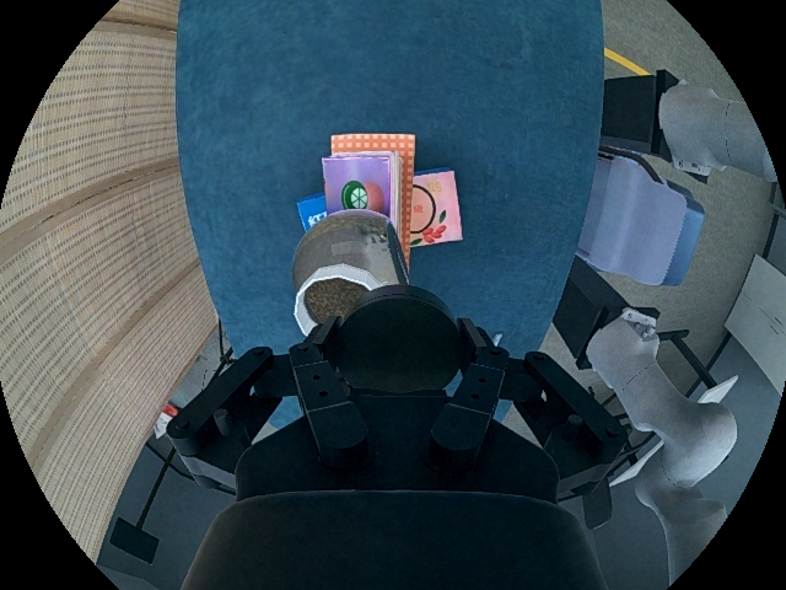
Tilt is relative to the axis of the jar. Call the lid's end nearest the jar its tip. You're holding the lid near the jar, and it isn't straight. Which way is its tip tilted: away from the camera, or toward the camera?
away
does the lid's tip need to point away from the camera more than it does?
no
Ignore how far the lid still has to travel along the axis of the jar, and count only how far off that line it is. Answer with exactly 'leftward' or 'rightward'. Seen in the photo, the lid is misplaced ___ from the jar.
rightward
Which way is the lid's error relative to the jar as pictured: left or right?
Right
